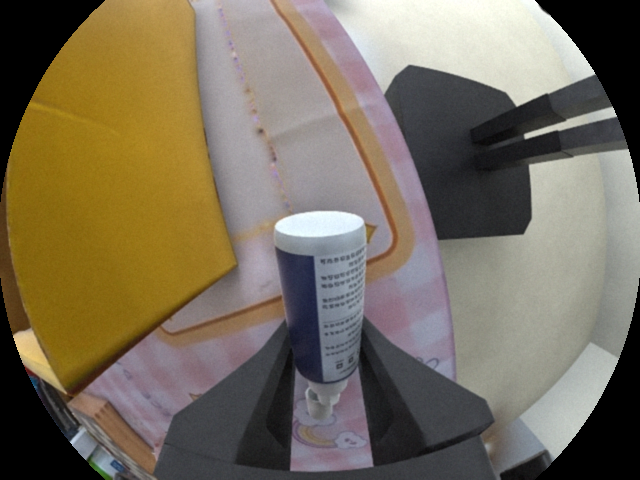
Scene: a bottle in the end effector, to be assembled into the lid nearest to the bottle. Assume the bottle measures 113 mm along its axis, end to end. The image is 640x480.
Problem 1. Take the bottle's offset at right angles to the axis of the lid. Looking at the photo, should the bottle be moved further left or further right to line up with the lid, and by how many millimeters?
Further left, 6.2 mm
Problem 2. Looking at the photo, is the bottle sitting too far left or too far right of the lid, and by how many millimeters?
Too far right, 6.2 mm
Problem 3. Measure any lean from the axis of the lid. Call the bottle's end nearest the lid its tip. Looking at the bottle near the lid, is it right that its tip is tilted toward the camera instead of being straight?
No
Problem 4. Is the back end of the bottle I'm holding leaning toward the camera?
Yes.
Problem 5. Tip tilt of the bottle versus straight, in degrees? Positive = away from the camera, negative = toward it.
+14°
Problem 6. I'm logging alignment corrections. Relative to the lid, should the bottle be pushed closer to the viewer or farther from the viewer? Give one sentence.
It should be pushed farther from the viewer.
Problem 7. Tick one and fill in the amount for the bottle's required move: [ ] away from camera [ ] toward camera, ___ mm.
Away from camera, 9.0 mm
